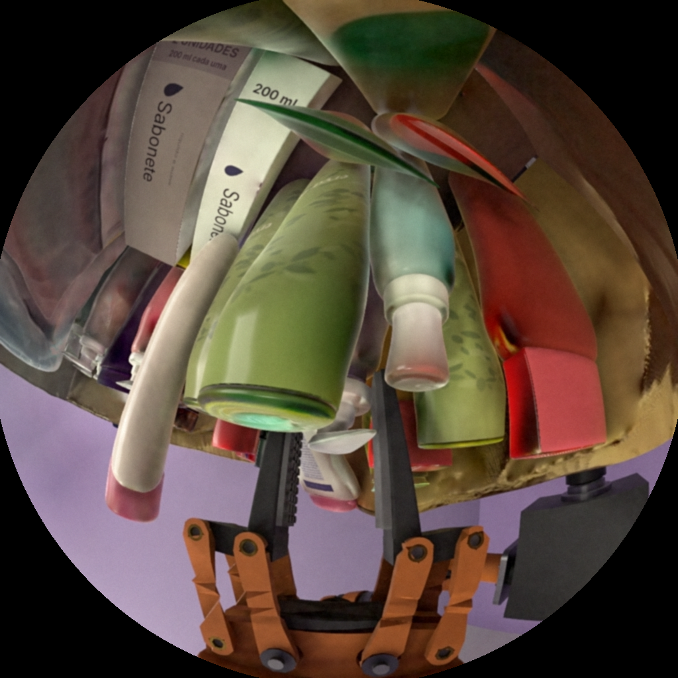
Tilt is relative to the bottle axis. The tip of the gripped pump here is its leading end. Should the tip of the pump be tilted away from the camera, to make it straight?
No
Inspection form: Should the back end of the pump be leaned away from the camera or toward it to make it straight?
The back end should be leaned 8° away from the camera.
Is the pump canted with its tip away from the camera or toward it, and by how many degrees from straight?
Tip away from the camera, 8°
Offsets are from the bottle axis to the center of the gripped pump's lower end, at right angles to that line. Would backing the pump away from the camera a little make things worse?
No
